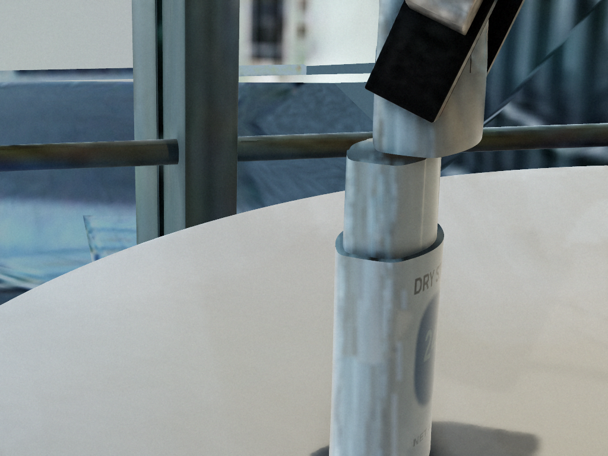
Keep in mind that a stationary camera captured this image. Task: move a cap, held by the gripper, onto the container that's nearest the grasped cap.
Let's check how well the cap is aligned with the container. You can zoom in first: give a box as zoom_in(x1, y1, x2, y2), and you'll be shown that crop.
zoom_in(320, 0, 560, 240)
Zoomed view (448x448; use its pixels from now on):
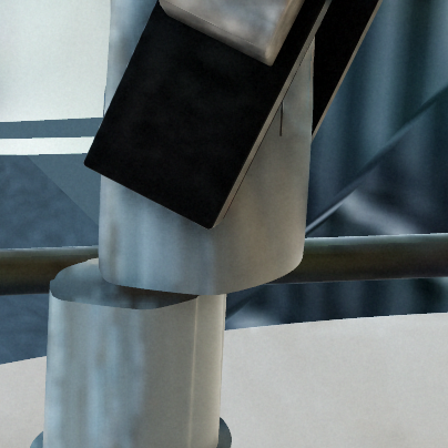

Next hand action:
Shift the cap 9.4 mm left and 5.5 mm towards the camera. Then guide it straight on.

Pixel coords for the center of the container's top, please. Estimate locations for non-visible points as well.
(140, 277)

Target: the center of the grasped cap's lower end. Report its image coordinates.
(202, 258)

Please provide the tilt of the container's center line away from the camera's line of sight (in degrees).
77.0 deg

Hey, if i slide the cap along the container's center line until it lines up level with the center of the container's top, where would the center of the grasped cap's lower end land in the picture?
(201, 272)

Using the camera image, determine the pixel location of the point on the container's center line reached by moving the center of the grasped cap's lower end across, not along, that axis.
(141, 263)
